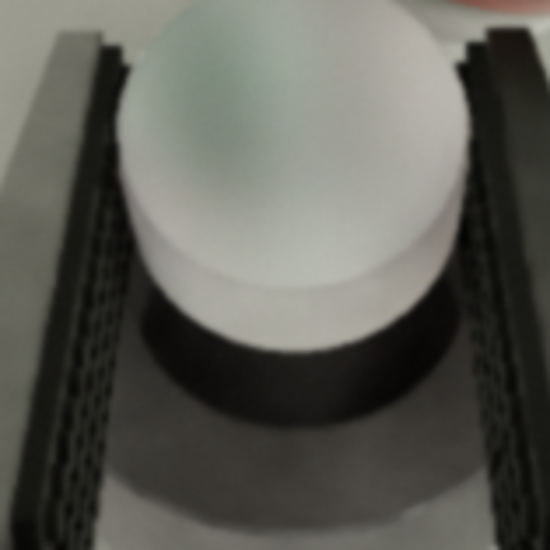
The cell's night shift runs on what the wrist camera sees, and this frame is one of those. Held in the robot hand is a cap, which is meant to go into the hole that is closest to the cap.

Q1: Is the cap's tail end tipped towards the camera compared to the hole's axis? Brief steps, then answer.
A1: If it were straight, the cap would be seen about 34° from end-on
It's seen about 23° from end-on
Its tail end leans 34 - 23 = 11° towards the camera, so its leading end points away from the camera
Answer: Yes
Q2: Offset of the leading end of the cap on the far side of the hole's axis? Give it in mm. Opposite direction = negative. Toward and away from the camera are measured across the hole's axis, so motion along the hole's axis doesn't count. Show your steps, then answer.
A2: Leading end at (295, 201), hole at (299, 278)
Gap along the axis ≈ 17.9 mm
Pushed straight in, it lands at (299, 293)
Its miss has a component of 15.1 px towards the camera
Scale that way ≈ 7.82 px/mm
Offset = 15.1 / 7.82 = 1.9 mm
Answer: -1.9
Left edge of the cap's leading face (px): (133, 207)
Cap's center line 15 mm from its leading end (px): (293, 139)
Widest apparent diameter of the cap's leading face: 324 px
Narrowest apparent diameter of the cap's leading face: 297 px
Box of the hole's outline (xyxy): [131, 143, 465, 428]
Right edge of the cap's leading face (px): (457, 194)
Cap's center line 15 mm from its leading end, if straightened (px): (291, 112)
